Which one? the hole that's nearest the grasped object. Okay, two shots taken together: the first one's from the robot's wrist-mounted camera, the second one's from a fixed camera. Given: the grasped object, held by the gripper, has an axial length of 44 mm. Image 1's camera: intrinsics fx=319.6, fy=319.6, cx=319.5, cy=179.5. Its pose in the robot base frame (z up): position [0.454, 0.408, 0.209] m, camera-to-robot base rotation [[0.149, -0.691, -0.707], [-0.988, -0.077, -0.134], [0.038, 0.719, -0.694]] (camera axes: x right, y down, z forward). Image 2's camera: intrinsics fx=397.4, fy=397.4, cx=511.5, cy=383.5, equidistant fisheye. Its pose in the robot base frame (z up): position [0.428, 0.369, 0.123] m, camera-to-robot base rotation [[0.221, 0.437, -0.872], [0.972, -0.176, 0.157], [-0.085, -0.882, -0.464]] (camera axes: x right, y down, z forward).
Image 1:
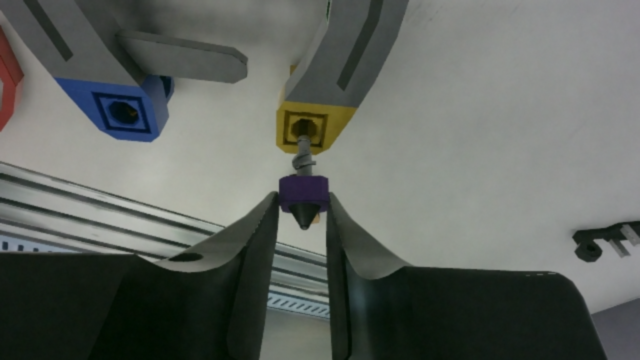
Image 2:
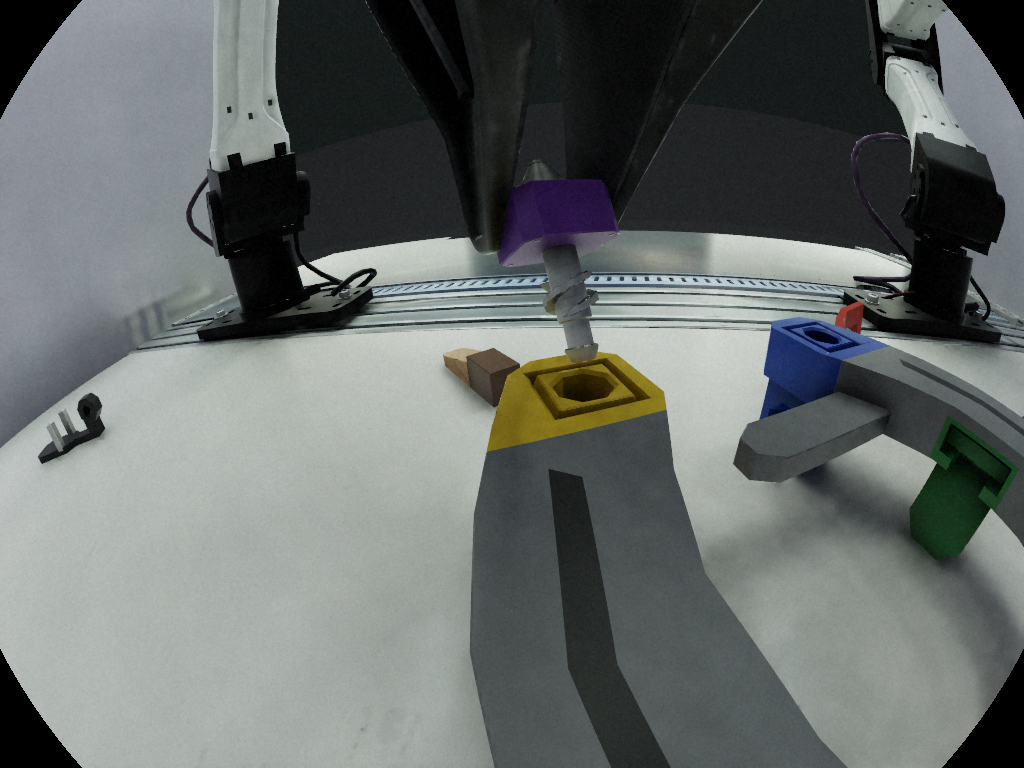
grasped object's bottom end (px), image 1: (304, 137)
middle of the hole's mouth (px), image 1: (304, 130)
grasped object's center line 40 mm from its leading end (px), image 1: (304, 220)
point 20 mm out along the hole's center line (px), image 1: (304, 158)
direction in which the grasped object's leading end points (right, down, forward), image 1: [-0.02, -0.94, 0.34]
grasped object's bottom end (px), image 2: (584, 360)
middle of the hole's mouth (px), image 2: (583, 384)
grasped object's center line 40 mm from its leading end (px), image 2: (539, 177)
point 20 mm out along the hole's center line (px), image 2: (582, 289)
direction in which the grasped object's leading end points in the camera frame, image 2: [0.22, 0.97, 0.07]
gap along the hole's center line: 5 mm
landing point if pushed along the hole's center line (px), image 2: (584, 383)
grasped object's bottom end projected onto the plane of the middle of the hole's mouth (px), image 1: (304, 130)
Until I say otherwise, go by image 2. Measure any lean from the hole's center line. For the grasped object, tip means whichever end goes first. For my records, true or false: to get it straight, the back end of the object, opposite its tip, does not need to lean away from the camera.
True
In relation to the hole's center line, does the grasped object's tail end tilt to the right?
no
